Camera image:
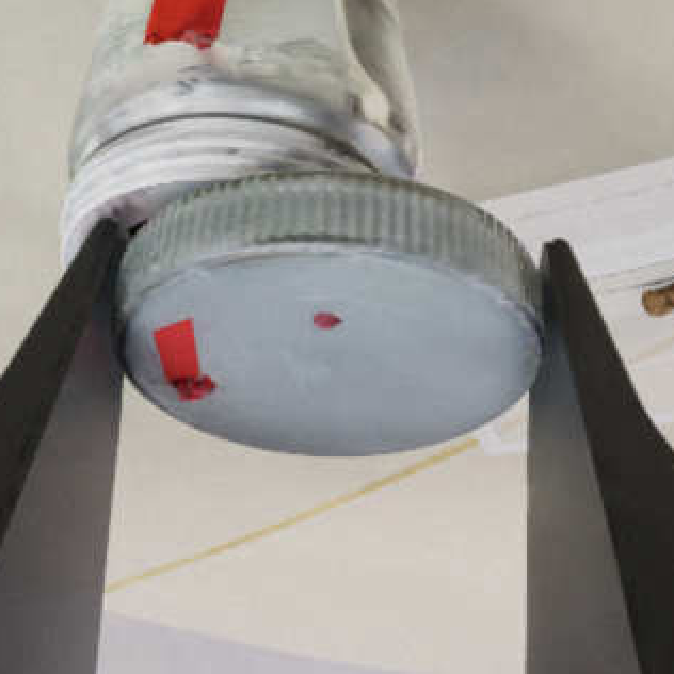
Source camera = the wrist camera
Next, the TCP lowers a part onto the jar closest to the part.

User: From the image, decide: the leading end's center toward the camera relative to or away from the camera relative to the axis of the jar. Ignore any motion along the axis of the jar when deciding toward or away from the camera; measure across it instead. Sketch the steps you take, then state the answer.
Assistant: Leading end at x=329, y=299, jar at x=230, y=284
Gap along the axis ≈ 3.4 mm
Pushed straight on, it lands at x=330, y=277
Its miss has a component of 14.2 px toward the camera
Scale that way ≈ 4.17 px/mm
Offset = 14.2 / 4.17 = 3.4 mm
Answer: toward
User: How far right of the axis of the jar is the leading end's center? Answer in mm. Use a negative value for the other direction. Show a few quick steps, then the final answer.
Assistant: Leading end at x=329, y=299, jar at x=230, y=284
Gap along the axis ≈ 3.4 mm
Pushed straight on, it lands at x=330, y=277
Its miss has a component of 99.2 px right
Scale that way ≈ 7.81 px/mm
Offset = 99.2 / 7.81 = 12.7 mm
Answer: 12.7
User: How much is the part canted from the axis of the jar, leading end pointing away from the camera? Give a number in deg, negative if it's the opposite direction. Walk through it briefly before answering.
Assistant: Leading end at x=329, y=299
10 mm back along its center line: x=326, y=368
If it were straight, that would be at x=327, y=369
The difference has a component of 0.8 px toward the camera
At about 3.88 px/mm, that's 0.8 / 3.88 = 0.2 mm
Its back end leans asin(0.2 / 10) = 1° that way, so its leading end points away from the camera
Answer: 1
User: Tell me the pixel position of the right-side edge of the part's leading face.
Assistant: x=535, y=309
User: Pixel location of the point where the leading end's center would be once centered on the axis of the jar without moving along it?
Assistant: x=228, y=306
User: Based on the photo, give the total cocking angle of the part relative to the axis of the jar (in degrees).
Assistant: 1°
